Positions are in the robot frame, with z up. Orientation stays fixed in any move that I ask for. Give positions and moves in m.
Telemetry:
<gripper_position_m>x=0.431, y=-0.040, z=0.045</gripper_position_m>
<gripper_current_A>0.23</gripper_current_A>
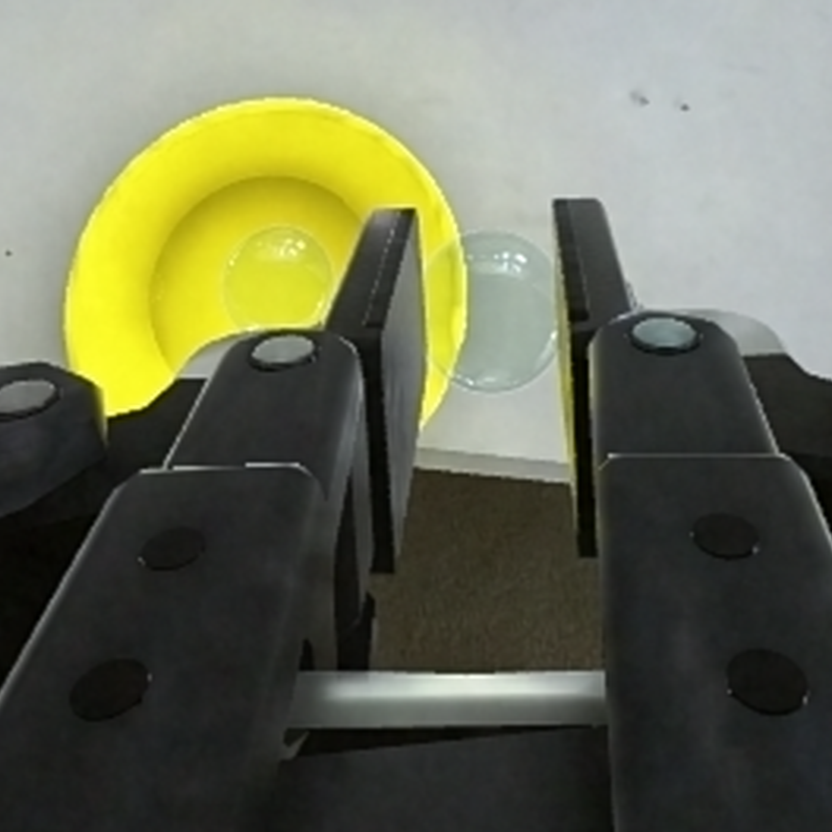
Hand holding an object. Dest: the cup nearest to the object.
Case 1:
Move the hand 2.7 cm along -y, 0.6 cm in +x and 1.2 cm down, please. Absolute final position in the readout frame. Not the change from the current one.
x=0.437, y=-0.067, z=0.033
